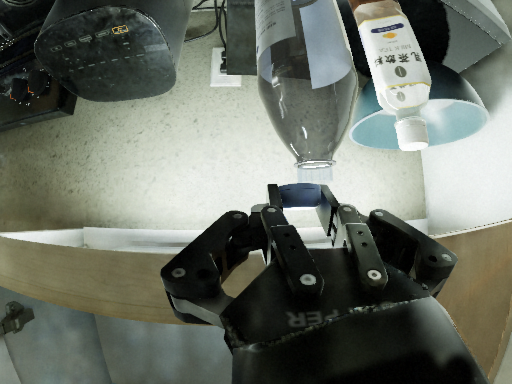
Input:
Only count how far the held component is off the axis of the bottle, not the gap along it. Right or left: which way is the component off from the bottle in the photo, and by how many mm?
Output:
Left, 13 mm
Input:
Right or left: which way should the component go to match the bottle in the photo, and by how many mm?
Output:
Right, 13 mm
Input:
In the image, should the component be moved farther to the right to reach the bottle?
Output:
Yes
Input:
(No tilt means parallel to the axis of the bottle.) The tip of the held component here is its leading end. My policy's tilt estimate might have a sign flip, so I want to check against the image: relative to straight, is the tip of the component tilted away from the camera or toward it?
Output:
The tip is tilted away from the camera.
